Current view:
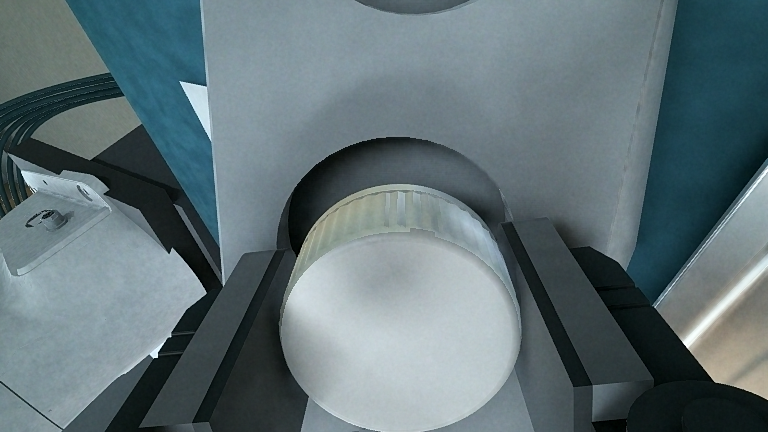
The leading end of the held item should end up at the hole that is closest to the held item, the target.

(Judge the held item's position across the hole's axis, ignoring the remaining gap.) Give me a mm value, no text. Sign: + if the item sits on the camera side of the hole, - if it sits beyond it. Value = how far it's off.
-3.3

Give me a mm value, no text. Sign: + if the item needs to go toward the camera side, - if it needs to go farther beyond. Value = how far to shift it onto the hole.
3.3
